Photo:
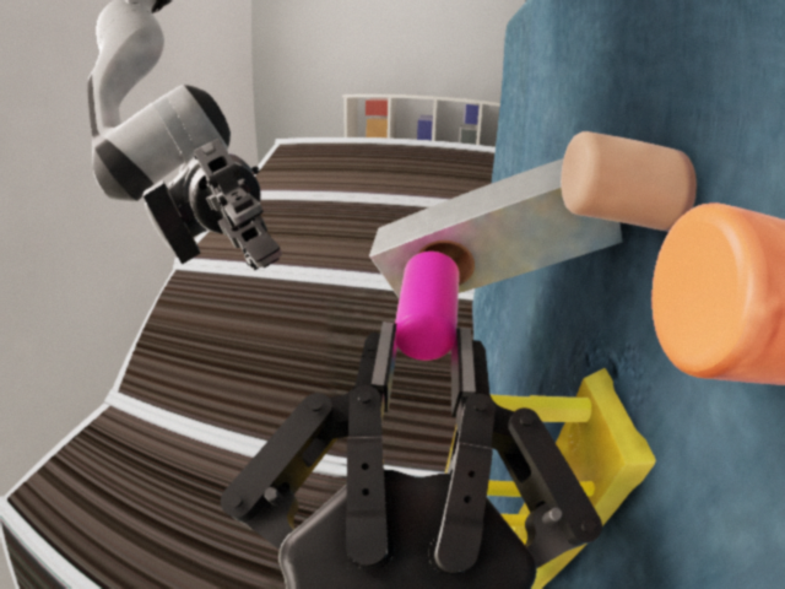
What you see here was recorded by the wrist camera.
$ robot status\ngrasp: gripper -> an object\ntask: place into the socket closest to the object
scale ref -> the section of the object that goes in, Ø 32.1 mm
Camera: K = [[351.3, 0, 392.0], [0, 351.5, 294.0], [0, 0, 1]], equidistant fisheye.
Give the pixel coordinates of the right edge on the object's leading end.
(459, 276)
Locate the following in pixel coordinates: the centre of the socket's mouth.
(444, 265)
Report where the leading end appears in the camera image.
(431, 274)
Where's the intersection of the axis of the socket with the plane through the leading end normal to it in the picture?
(444, 277)
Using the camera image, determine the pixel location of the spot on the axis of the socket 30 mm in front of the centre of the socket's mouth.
(442, 299)
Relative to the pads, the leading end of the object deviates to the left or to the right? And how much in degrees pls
2° right
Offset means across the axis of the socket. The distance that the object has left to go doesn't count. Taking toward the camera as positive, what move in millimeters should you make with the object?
-1.6 mm
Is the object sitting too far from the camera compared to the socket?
No
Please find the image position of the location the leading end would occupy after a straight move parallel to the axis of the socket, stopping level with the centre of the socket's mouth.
(432, 262)
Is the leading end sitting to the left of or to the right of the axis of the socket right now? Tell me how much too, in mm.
7.2 mm left
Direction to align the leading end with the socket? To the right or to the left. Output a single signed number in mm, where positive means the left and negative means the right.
-7.2
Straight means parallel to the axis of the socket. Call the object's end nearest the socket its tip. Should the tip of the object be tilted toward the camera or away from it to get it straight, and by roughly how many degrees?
Toward the camera, 4°
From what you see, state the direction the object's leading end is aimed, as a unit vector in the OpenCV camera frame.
[0.13, -0.61, 0.78]
